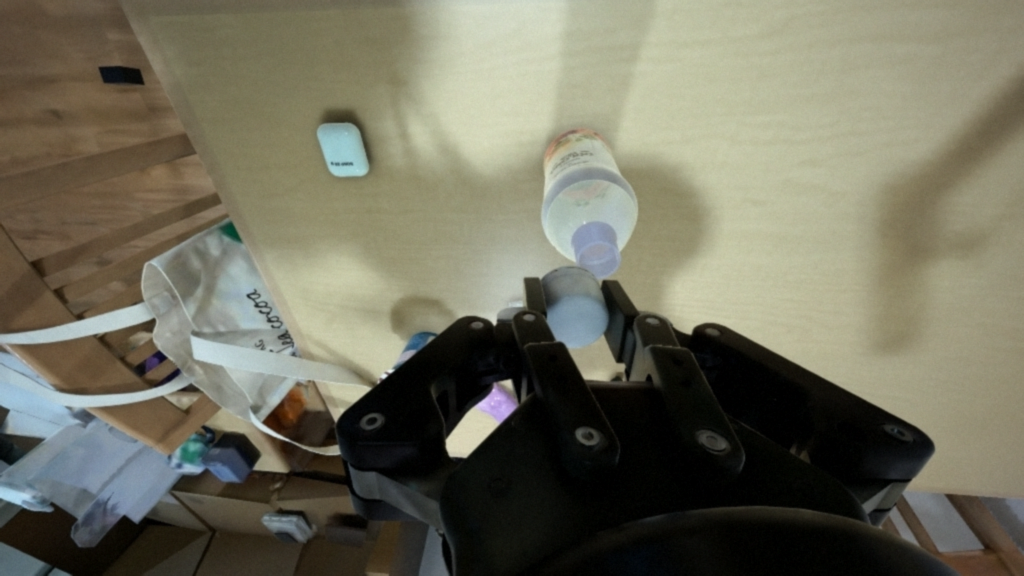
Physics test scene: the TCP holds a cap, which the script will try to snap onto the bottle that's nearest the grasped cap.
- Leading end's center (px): [567, 293]
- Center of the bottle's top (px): [598, 260]
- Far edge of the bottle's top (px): [600, 279]
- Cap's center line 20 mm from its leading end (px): [573, 316]
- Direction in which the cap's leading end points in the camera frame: [0.00, -0.50, 0.87]
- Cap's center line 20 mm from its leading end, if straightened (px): [568, 320]
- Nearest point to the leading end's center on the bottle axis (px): [606, 297]
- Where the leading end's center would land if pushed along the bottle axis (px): [564, 257]
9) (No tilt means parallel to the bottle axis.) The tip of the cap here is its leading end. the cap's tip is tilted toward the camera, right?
no
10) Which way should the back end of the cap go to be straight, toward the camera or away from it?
Away from the camera, by 4°.
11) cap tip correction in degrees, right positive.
6
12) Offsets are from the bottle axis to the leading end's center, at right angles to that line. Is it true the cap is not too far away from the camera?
Yes
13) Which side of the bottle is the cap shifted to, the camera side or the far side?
The camera side, 5.7 mm.
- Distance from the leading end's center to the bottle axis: 19.0 mm
